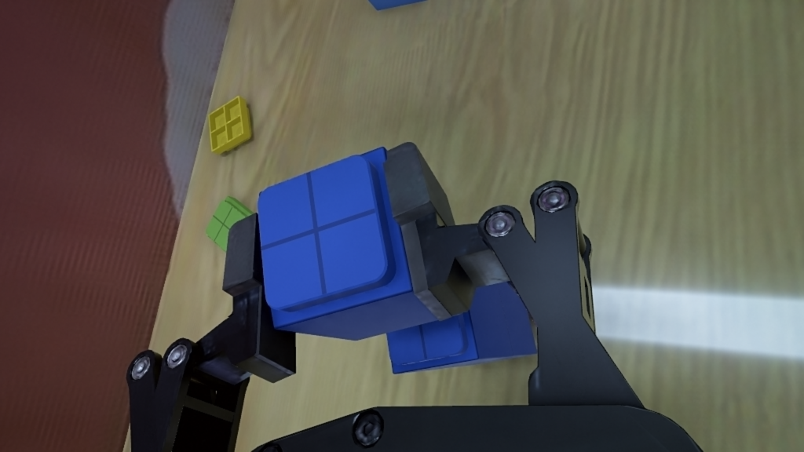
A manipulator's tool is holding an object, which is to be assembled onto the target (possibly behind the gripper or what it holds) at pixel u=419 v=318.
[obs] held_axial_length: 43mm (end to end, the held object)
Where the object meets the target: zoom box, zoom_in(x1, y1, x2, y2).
zoom_in(150, 32, 570, 452)
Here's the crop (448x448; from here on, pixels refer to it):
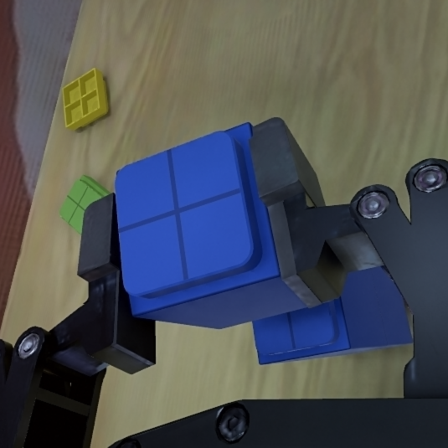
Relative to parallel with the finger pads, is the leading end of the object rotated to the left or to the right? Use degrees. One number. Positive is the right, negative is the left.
0
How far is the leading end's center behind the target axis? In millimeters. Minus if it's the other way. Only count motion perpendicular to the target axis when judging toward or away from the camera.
-4.3
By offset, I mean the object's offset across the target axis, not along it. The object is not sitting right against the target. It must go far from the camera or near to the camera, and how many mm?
Far from the camera, by 4.3 mm.
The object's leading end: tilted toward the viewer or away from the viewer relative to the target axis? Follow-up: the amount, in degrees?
7° away
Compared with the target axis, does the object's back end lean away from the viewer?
No
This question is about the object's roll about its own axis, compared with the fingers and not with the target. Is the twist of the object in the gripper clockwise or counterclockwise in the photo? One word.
clockwise
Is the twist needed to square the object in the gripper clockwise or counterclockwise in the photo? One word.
counterclockwise
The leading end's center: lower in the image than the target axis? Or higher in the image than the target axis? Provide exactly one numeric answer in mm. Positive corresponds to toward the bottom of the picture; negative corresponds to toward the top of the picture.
-12.6
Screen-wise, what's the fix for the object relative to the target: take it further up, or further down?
Take it further down on the screen.
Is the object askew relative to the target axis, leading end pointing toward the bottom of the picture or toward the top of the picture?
Down
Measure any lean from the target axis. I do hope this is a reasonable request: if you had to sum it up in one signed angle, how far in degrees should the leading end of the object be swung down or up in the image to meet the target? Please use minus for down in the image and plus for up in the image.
+5°
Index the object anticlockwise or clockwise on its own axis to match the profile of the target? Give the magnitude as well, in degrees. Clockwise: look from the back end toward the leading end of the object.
3° clockwise
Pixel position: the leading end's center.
(262, 255)
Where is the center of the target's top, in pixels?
(287, 305)
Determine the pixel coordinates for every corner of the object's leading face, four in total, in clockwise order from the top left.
(200, 216), (306, 182), (334, 300), (217, 330)
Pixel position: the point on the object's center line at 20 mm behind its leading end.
(230, 238)
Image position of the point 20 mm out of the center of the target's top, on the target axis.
(254, 302)
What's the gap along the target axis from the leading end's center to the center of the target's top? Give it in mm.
26.9 mm
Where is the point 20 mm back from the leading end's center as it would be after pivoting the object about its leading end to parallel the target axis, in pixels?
(219, 244)
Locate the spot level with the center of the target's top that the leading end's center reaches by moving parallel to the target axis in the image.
(305, 266)
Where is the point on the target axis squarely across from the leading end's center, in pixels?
(240, 301)
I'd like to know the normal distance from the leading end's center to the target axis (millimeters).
13.3
